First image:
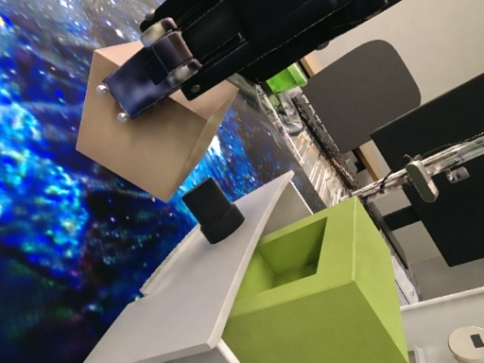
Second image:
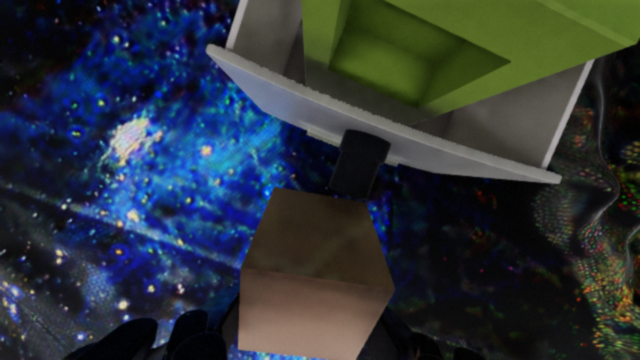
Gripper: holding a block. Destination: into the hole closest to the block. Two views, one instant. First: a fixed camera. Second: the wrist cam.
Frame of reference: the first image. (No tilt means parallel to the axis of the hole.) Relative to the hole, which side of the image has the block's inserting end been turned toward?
Right

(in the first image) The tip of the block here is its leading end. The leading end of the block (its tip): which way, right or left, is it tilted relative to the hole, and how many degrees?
Right, 24.6°

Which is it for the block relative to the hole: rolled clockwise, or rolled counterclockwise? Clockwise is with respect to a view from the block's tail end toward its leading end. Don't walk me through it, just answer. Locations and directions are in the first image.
clockwise

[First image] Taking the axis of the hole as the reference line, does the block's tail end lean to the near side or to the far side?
far side

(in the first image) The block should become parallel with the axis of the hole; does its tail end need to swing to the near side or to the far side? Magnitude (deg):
3.2° to the near side

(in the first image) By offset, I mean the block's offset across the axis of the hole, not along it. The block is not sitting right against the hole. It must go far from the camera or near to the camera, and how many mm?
Near to the camera, by 2.6 mm.

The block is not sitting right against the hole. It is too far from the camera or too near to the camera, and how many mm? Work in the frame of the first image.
Too far from the camera, by 2.6 mm.
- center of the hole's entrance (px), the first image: x=278, y=257
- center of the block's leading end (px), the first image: x=204, y=143
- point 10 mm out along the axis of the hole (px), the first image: x=269, y=244
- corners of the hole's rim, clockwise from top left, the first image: x=254, y=247, x=327, y=216, x=316, y=273, x=221, y=305
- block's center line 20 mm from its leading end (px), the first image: x=175, y=125
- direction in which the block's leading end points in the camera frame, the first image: [0.85, 0.52, 0.06]
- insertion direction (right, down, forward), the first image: [0.55, 0.83, 0.11]
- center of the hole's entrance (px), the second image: x=392, y=66
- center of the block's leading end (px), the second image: x=321, y=225
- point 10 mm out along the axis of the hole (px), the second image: x=384, y=87
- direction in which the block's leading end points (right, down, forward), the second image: [0.20, -0.87, -0.45]
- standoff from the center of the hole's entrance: 83.0 mm
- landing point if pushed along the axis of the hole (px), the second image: x=386, y=63
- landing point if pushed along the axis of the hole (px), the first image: x=279, y=254
